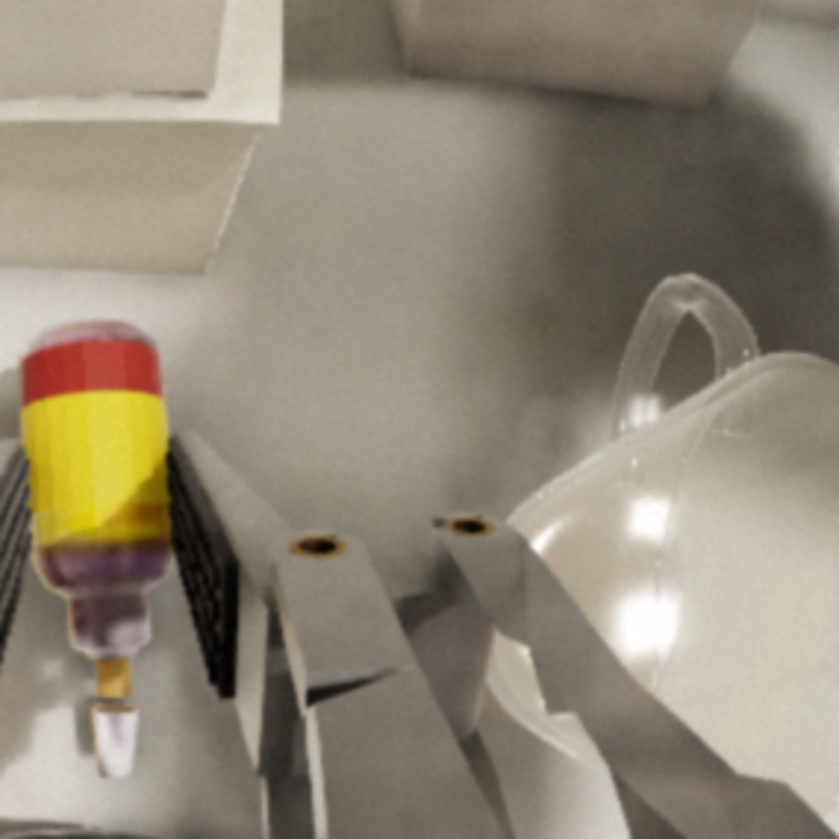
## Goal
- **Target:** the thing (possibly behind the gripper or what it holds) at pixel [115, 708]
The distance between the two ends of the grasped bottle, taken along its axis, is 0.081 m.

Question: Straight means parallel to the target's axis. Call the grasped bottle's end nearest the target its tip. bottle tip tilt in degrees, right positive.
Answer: 5.2

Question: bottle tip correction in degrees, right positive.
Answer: -5.2

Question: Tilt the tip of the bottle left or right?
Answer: Left
